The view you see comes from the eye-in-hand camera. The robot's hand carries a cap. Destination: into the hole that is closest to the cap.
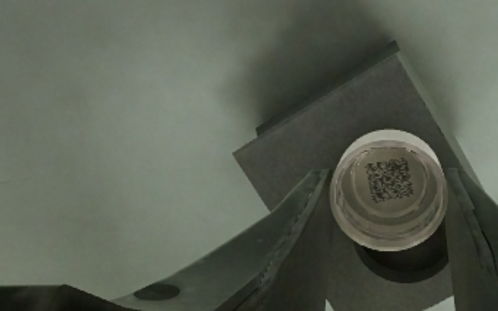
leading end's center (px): (389, 178)
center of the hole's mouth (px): (404, 234)
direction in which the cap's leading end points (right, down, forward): [0.03, -0.26, 0.96]
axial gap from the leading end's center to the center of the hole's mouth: 18.9 mm
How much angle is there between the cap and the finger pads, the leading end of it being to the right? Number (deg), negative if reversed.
0
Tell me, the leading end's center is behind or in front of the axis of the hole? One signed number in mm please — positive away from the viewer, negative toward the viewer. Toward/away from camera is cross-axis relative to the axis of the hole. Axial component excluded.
-22.5
